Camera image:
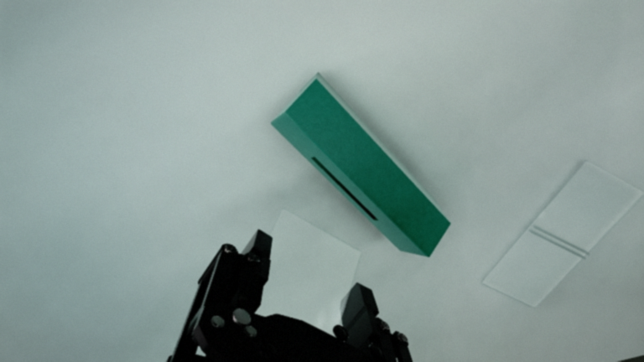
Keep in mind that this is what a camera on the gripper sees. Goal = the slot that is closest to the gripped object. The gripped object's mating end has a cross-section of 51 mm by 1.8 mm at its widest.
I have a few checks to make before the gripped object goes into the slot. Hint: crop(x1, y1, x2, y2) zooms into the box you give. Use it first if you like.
crop(180, 82, 460, 362)
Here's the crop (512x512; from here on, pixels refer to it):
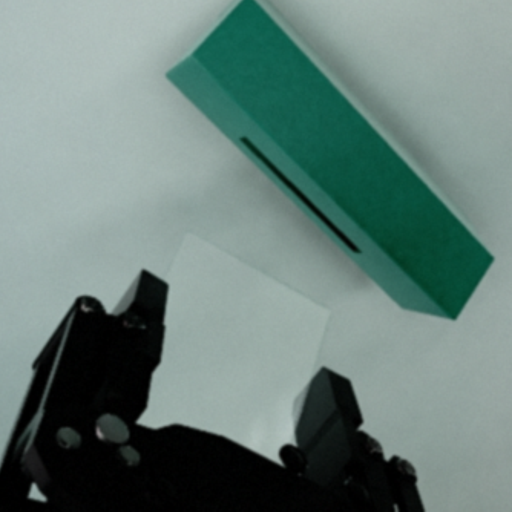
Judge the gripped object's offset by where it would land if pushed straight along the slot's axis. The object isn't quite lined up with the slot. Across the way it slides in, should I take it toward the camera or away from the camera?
away
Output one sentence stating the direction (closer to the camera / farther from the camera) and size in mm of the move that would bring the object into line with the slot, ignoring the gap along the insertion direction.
Move it 7.9 mm farther from the camera.
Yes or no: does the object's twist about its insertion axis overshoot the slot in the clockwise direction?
No
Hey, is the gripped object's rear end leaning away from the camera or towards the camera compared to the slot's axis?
Towards
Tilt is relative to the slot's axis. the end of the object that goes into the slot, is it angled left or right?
left
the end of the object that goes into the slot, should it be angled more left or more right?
right
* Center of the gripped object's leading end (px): (262, 270)
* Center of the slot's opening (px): (302, 197)
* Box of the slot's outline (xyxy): [238, 136, 363, 253]
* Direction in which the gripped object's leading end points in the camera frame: [0.33, -0.79, 0.51]
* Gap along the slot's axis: 28.0 mm
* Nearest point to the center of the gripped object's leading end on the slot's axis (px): (248, 266)
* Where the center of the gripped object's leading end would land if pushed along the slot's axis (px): (317, 198)
